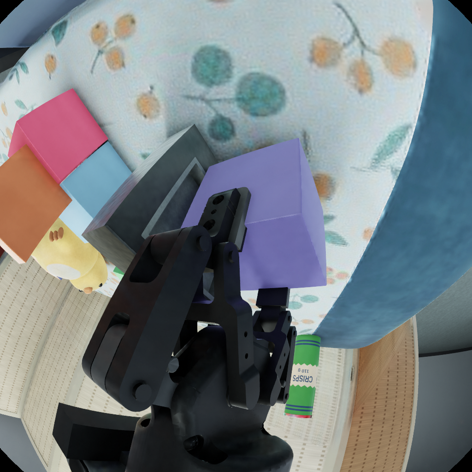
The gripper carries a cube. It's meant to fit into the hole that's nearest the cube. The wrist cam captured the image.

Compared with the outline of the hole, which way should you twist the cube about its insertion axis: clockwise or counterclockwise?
Twist it clockwise.
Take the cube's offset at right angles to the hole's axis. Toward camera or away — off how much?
17.0 mm away from the camera.
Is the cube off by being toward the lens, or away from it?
Away from the lens, 17.0 mm.
